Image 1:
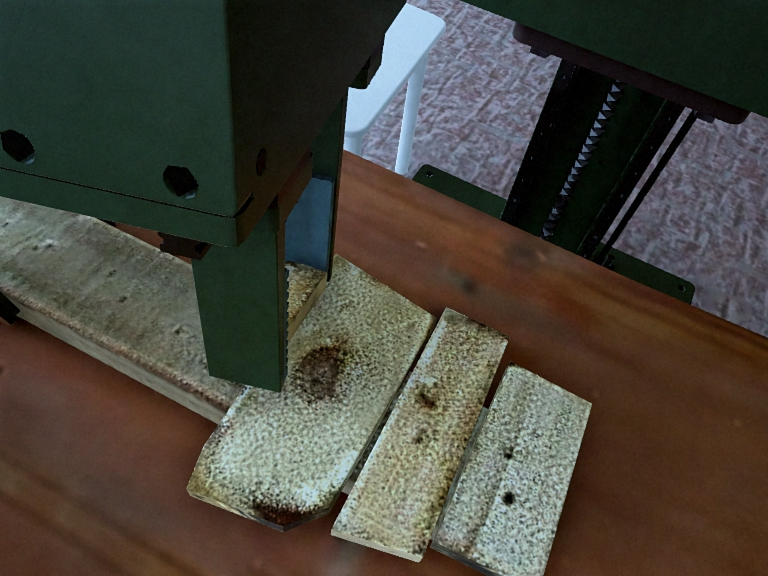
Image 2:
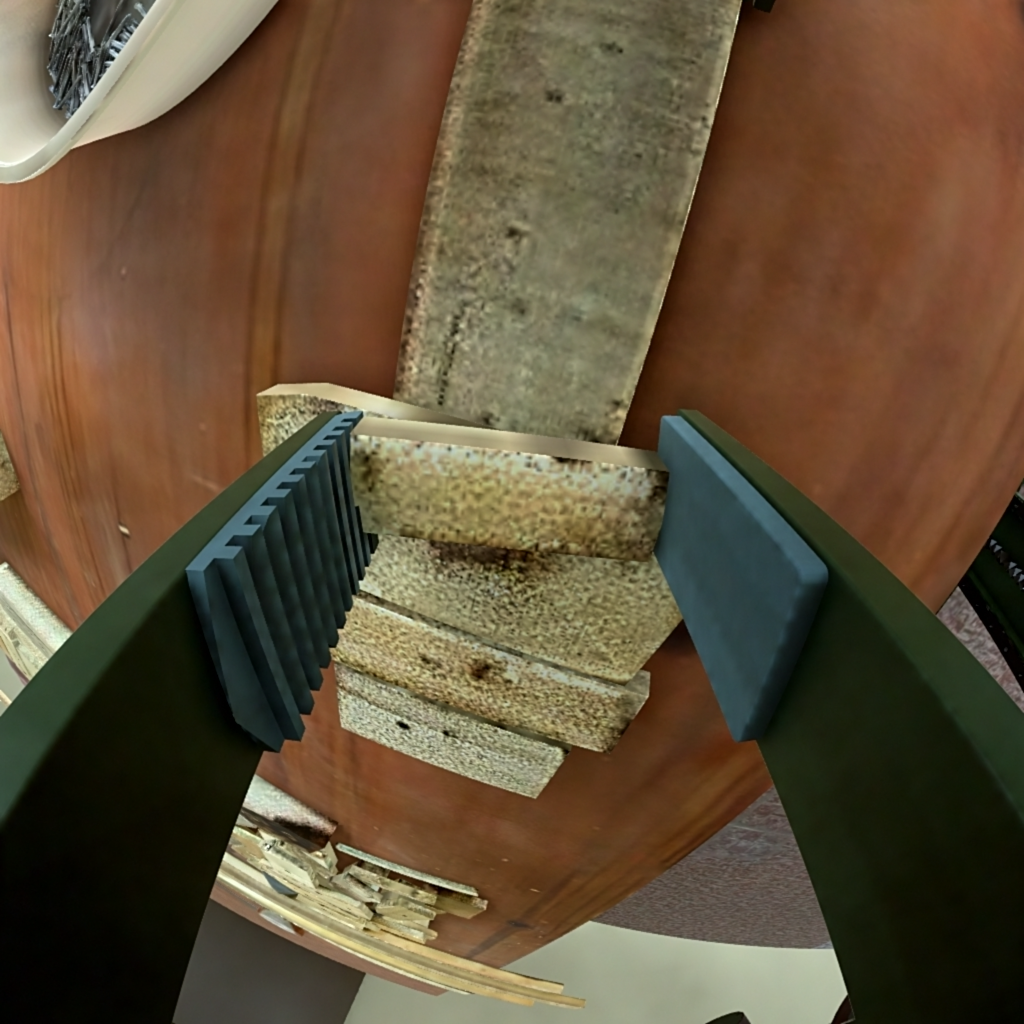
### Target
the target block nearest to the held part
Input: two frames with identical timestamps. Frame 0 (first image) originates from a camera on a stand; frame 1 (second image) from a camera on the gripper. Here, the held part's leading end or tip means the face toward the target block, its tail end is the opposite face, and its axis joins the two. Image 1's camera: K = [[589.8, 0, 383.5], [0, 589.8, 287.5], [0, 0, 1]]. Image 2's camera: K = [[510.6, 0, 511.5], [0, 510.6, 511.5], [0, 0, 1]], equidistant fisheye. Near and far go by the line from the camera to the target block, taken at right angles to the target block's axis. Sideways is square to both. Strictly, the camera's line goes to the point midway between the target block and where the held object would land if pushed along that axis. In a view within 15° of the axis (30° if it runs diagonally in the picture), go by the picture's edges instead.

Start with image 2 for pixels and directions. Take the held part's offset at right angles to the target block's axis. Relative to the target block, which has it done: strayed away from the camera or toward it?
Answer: toward
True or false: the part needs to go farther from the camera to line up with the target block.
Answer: True
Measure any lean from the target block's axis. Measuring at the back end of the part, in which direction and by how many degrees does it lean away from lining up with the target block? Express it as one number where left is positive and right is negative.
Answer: -13°
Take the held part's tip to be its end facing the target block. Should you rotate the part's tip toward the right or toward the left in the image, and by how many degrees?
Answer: Toward the right, 13°
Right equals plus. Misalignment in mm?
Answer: 1 mm
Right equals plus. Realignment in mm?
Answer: -1 mm
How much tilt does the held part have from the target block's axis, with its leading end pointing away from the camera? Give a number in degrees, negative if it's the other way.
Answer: 8
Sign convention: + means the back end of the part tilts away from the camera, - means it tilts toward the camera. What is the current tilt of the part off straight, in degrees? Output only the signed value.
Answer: -8
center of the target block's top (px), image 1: (322, 381)
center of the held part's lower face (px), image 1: (277, 321)
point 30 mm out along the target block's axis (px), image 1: (323, 340)
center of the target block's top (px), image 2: (459, 542)
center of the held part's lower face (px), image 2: (509, 478)
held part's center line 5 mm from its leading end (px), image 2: (509, 491)
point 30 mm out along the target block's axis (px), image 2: (400, 636)
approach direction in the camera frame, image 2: [0.25, -0.47, 0.85]
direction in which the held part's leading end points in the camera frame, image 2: [-0.01, -0.47, 0.88]
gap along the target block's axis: 10 mm
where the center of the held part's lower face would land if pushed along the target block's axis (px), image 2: (523, 455)
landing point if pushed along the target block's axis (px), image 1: (278, 336)
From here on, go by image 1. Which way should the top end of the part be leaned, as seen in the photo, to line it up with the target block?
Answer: Left
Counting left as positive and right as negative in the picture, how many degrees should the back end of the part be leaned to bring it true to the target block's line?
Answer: 4°
